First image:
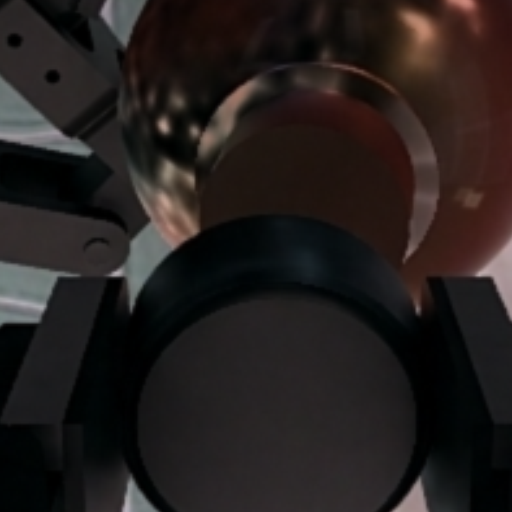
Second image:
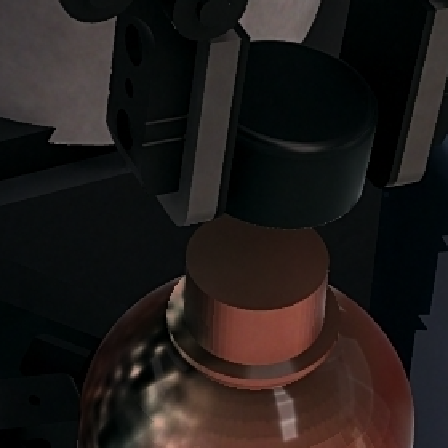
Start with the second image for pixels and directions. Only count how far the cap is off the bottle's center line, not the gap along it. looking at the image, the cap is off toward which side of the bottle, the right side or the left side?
the right side
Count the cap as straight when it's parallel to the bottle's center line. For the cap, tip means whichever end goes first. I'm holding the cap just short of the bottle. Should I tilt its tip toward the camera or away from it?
Away from the camera.
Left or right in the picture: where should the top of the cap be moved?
Left
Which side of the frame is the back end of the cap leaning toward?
Right
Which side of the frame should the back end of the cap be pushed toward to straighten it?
Left
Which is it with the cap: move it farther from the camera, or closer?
Move it farther from the camera, 3.8 mm.
